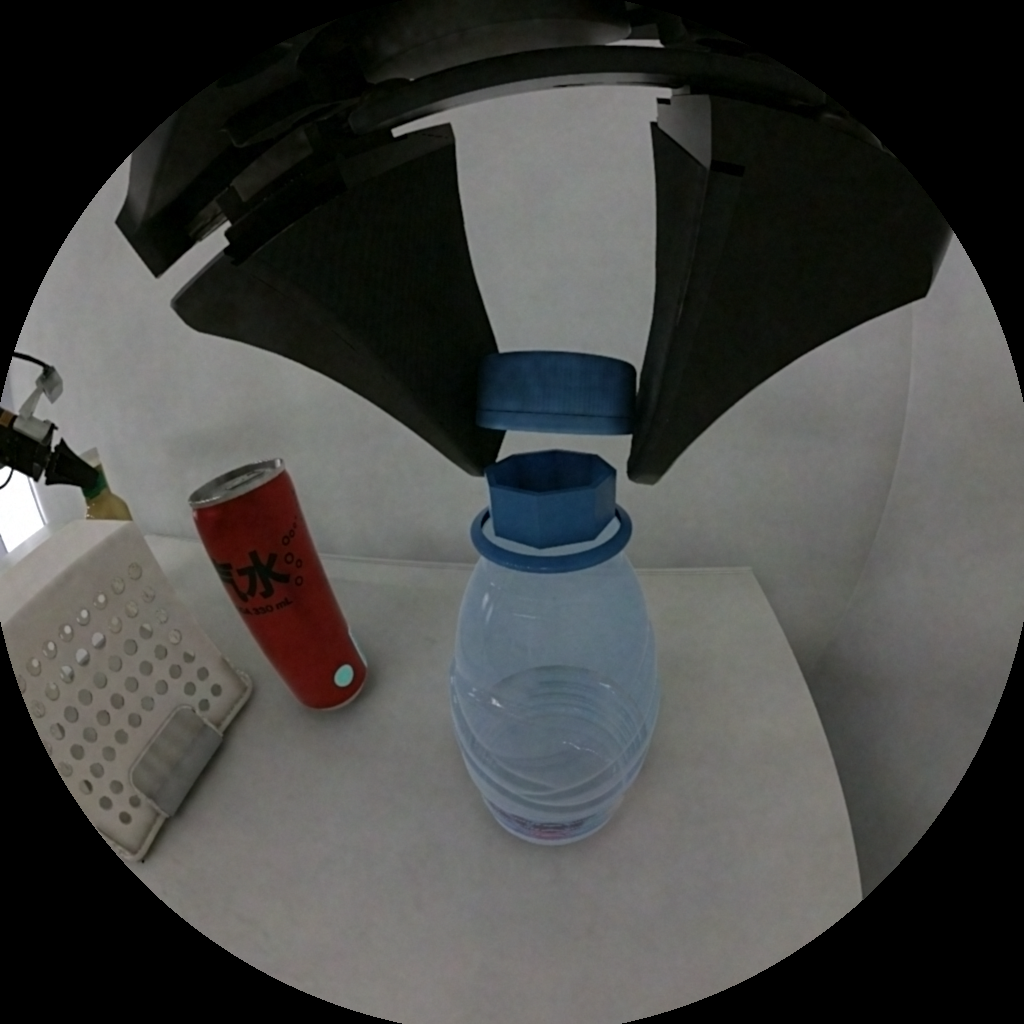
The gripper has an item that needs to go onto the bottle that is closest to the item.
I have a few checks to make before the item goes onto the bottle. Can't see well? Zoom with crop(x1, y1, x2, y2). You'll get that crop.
crop(420, 260, 690, 530)
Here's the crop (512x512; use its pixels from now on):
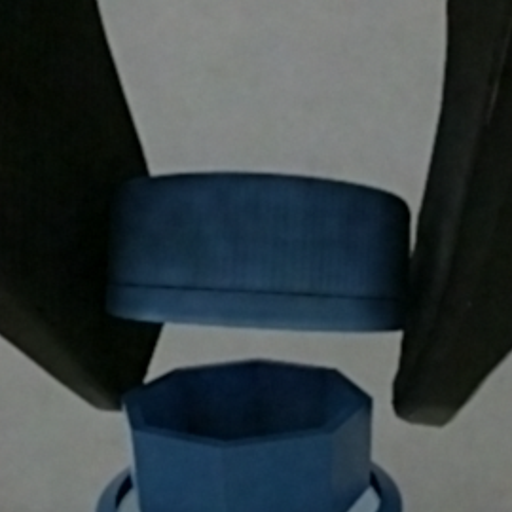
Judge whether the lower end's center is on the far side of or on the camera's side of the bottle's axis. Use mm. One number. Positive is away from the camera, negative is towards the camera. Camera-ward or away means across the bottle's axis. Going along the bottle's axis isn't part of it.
+6
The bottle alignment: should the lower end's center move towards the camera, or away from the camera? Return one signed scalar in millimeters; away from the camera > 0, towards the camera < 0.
-6
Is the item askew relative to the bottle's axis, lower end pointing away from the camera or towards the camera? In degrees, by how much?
9 degrees towards
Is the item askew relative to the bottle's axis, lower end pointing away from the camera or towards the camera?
towards
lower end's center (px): (256, 316)
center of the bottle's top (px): (242, 394)
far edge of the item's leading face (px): (252, 307)
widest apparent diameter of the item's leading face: 301 px
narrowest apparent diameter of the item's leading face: 22 px
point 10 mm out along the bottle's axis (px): (236, 295)
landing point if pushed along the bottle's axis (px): (260, 375)
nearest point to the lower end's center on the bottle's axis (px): (239, 331)
